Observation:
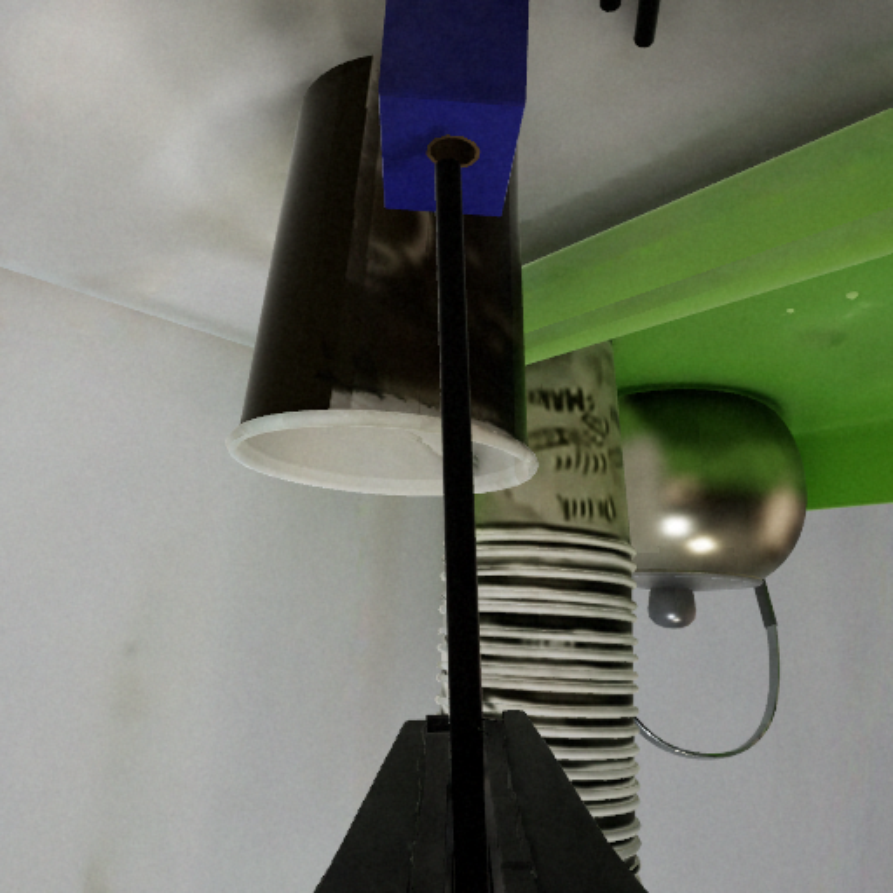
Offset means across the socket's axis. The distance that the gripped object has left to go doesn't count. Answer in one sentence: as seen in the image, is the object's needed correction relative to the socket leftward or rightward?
Its needed correction is rightward.
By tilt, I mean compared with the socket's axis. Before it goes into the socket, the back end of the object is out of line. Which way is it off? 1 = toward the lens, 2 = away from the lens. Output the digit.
1
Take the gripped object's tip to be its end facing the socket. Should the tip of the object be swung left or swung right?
It should be swung right.
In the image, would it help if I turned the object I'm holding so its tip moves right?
Yes
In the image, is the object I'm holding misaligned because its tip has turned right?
No
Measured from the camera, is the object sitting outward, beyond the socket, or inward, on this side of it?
Inward
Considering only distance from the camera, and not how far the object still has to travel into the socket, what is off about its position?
It is too close to the camera
